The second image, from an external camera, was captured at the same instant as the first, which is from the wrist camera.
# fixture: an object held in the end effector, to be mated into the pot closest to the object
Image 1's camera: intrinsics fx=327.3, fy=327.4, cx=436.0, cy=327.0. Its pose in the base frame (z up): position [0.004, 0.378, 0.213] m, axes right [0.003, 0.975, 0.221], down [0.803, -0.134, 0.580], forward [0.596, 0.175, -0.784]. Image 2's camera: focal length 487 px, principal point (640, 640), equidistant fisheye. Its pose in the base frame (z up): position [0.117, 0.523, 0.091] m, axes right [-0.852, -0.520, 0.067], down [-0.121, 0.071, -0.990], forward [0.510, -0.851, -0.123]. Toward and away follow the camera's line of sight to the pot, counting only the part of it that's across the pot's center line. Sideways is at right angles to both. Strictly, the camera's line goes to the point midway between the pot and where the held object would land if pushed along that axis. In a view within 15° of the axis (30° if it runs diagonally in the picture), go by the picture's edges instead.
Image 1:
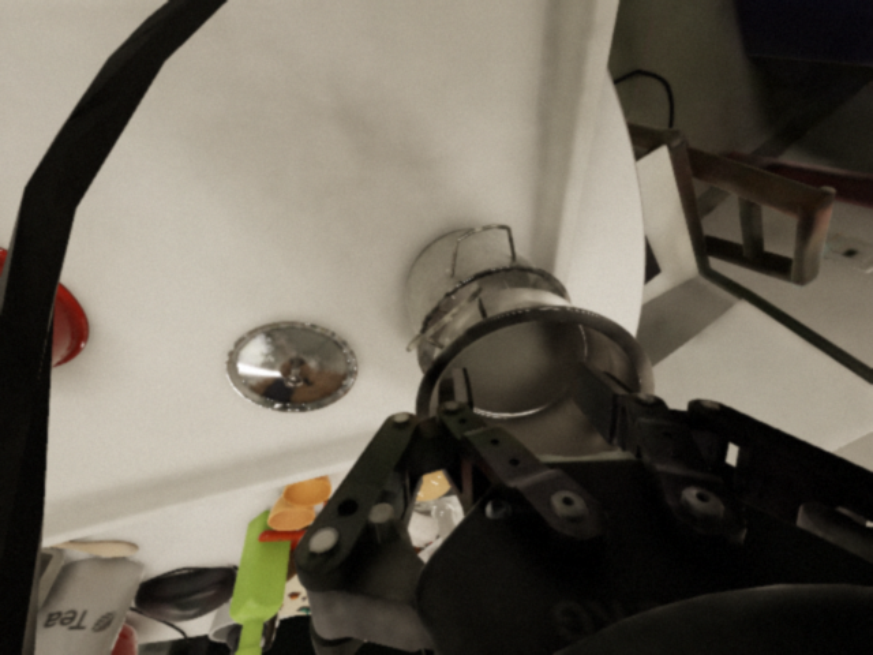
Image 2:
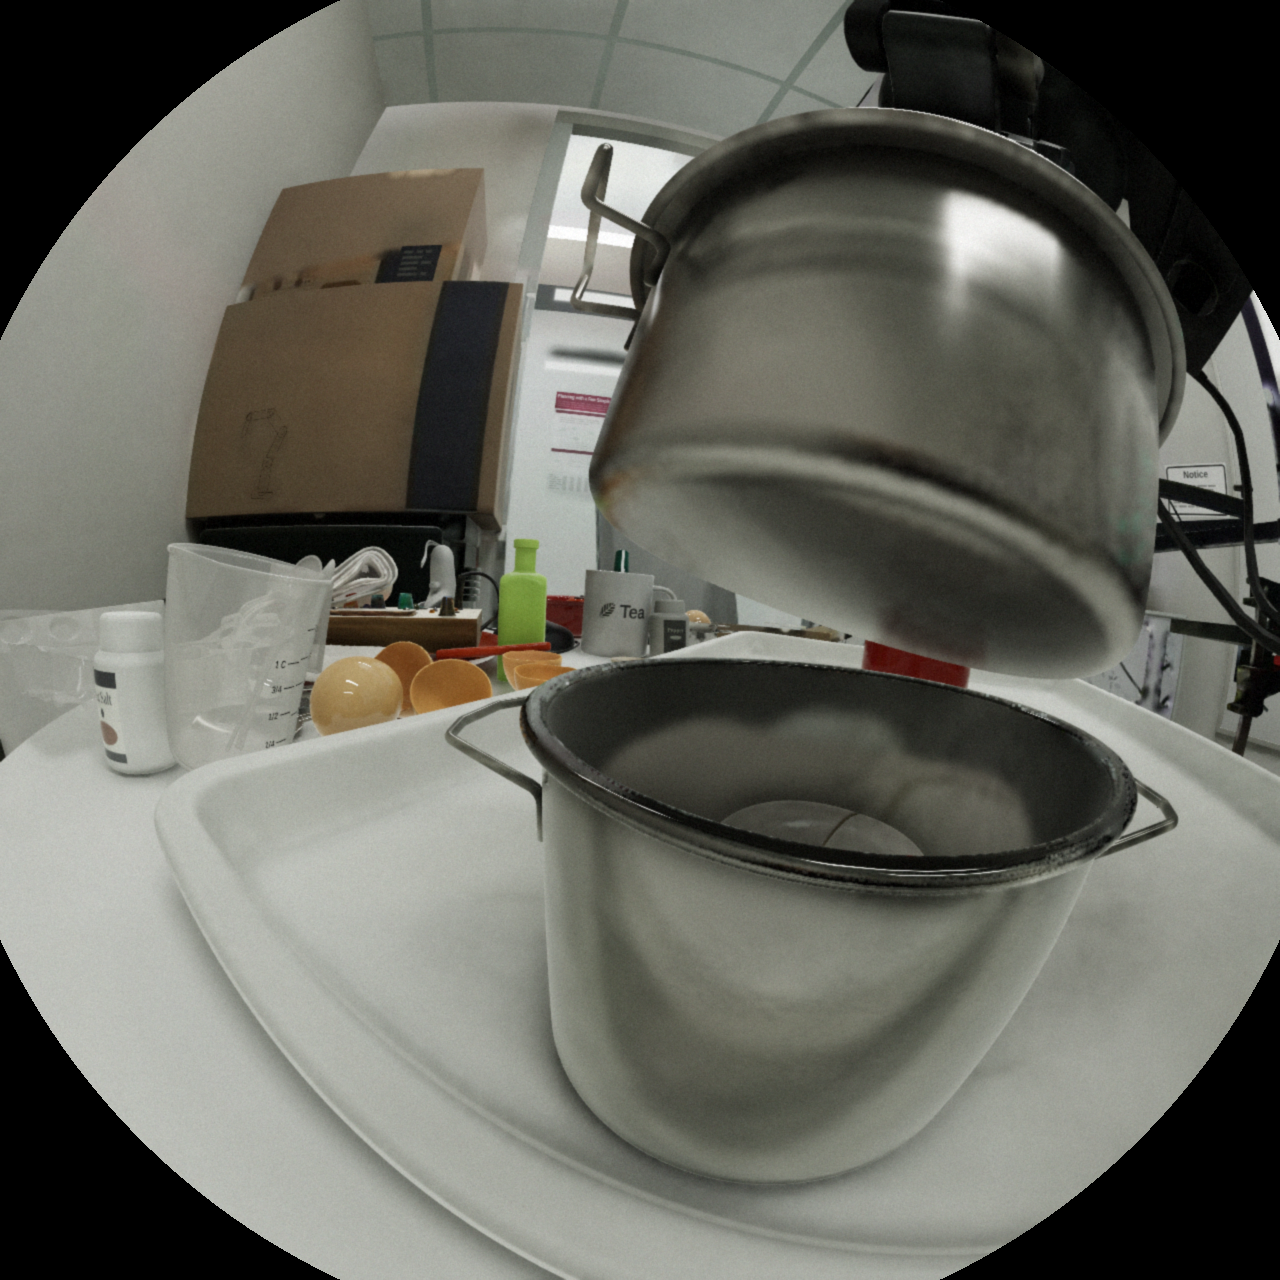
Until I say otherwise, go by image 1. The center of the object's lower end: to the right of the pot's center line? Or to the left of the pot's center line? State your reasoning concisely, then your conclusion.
Leading end at (511, 359), pot at (497, 341)
Gap along the axis ≈ 17.0 mm
Pushed straight in, it lands at (499, 340)
Its miss has a component of 2.7 px to the right
Scale that way ≈ 1.71 px/mm
Offset = 2.7 / 1.71 = 1.6 mm
Final answer: Right
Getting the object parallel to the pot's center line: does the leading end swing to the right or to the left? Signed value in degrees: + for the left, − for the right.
6
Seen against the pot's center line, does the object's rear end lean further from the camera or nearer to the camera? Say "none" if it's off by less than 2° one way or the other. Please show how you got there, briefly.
If it were straight, the object would be seen about 49° from end-on
It's seen about 35° from end-on
Its rear end leans 49 - 35 = 14° nearer to the camera, so its leading end points further from the camera
Final answer: Nearer
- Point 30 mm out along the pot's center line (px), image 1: (518, 376)
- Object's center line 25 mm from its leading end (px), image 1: (521, 386)
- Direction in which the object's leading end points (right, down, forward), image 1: [0.00, -0.45, 0.89]
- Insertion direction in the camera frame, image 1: [-0.22, -0.58, 0.78]
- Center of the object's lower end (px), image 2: (851, 602)
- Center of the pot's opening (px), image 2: (837, 708)
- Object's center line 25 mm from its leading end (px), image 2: (886, 458)
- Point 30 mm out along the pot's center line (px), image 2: (855, 518)
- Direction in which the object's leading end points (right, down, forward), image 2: [-0.32, 0.95, 0.02]
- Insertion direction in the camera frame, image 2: [-0.07, 0.99, 0.12]
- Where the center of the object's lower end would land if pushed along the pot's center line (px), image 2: (838, 711)
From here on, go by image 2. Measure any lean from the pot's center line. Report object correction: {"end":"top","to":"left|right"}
{"end":"top","to":"left"}
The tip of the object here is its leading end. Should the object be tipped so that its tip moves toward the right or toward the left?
Its tip should move toward the right.
